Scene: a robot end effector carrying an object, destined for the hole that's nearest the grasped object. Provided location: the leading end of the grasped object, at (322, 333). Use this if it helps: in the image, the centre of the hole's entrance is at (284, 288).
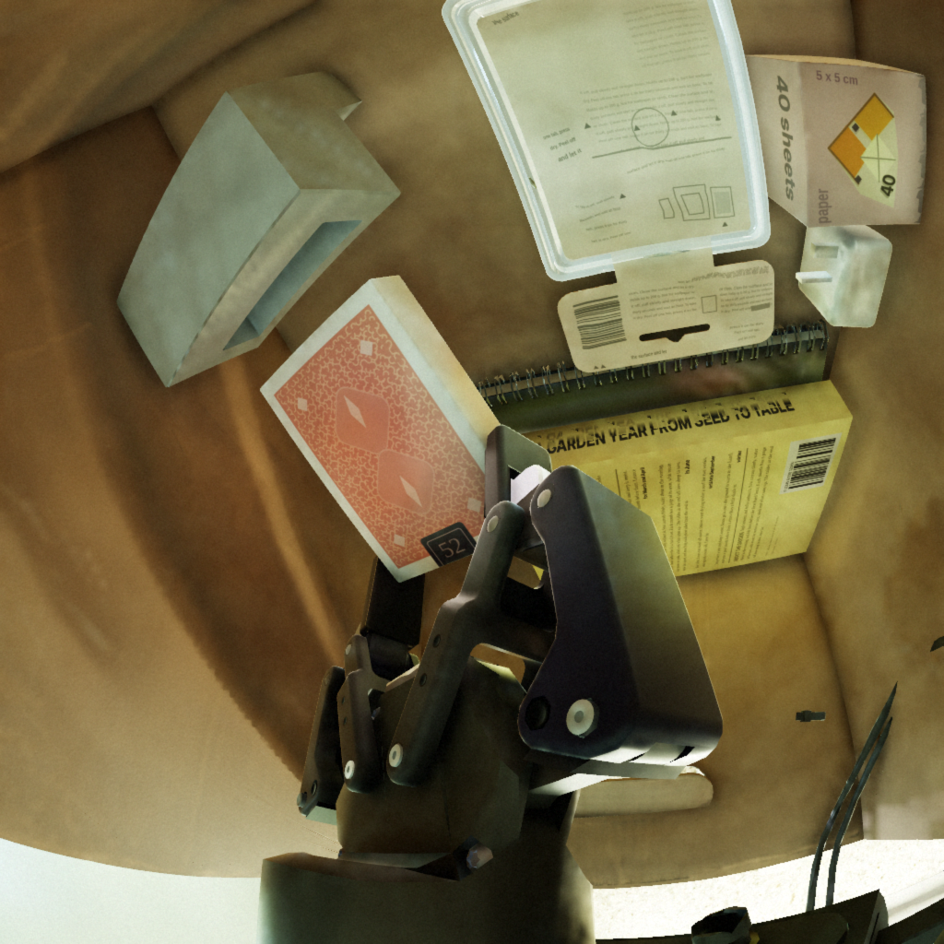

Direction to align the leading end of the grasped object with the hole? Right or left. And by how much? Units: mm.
2 mm left

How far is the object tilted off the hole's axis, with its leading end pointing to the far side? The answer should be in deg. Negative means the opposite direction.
1

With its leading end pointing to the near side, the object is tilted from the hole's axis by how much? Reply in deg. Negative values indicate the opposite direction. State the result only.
-1

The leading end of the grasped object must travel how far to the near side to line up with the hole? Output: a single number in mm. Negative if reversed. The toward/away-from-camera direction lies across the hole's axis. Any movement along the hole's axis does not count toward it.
7

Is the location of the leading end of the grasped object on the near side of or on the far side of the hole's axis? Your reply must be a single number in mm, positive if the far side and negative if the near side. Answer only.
7

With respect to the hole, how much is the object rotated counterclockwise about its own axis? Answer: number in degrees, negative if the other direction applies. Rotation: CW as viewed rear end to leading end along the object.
-3

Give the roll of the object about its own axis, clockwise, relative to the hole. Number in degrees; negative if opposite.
3

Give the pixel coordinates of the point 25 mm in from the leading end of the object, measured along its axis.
(361, 391)

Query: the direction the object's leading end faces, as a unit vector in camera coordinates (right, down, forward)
[-0.55, -0.81, -0.19]

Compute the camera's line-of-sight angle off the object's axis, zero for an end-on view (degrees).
77

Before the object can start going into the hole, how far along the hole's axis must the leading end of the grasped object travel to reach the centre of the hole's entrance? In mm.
20 mm

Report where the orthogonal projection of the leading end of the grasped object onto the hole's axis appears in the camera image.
(316, 333)

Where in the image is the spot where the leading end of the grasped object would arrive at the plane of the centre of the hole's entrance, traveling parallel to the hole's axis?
(291, 290)
